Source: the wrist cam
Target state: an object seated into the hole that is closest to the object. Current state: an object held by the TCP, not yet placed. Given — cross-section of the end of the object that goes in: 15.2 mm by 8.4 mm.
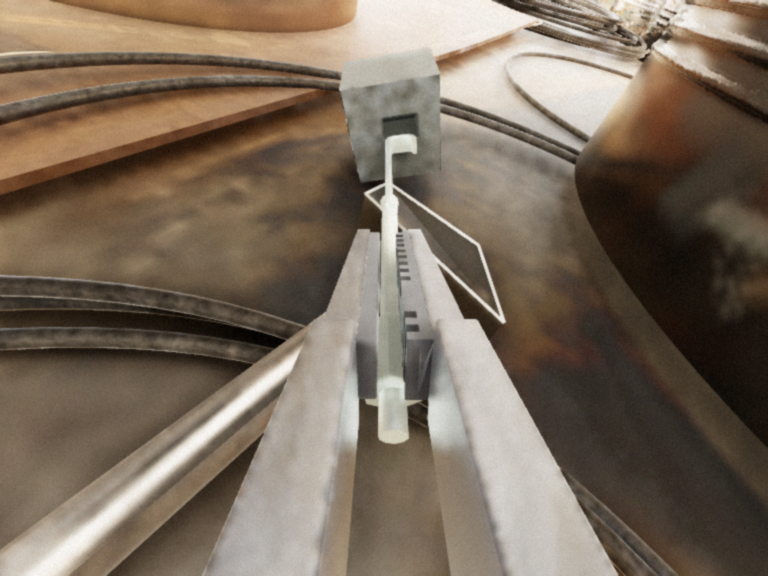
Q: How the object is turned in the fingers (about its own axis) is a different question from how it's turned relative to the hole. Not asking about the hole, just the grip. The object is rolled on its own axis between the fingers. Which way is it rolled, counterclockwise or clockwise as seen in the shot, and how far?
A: Counterclockwise, 7.3°

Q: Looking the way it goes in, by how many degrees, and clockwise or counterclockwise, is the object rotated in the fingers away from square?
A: It's rotated 7.3° counterclockwise away from square.

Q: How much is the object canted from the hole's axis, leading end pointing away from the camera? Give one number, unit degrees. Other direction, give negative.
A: 8.4

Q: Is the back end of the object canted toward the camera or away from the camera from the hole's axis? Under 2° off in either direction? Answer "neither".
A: toward

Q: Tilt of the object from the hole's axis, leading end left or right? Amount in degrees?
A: 0.1° right

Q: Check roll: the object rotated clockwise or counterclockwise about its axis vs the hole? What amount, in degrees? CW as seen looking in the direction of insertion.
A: 1.0° clockwise

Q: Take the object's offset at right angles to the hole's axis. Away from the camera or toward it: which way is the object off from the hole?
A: away

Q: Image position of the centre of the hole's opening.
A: (400, 127)

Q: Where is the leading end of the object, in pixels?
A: (400, 143)

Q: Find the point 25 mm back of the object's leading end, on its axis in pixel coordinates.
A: (402, 161)

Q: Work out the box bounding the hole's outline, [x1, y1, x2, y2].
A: [379, 112, 419, 142]

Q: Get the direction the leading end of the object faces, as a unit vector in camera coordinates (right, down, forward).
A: [0.00, -0.66, 0.75]

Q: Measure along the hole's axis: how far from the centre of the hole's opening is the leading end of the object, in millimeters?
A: 2.7 mm

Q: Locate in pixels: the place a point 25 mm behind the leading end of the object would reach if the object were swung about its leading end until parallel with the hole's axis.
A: (403, 168)

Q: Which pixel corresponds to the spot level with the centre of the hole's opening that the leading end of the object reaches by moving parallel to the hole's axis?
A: (400, 140)
